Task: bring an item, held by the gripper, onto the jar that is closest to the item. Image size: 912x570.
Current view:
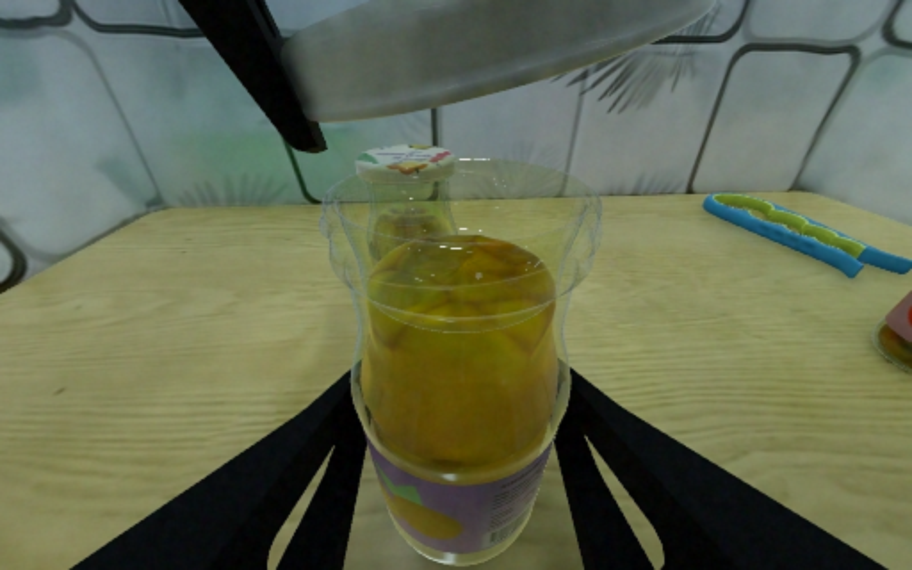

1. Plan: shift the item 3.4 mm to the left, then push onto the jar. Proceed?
Not yet. Tilt the item's back end 13° to the right and 6° further from the camera, pivoting on its bottom. Then make that move, and guide it straight on.
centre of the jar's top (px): (461, 184)
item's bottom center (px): (483, 58)
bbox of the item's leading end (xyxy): [305, 2, 715, 125]
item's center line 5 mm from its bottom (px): (477, 19)
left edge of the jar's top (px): (329, 182)
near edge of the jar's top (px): (455, 250)
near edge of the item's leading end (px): (498, 95)
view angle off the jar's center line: 72°
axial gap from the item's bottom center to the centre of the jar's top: 20.7 mm
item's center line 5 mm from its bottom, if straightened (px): (485, 18)
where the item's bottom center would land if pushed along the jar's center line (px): (478, 185)
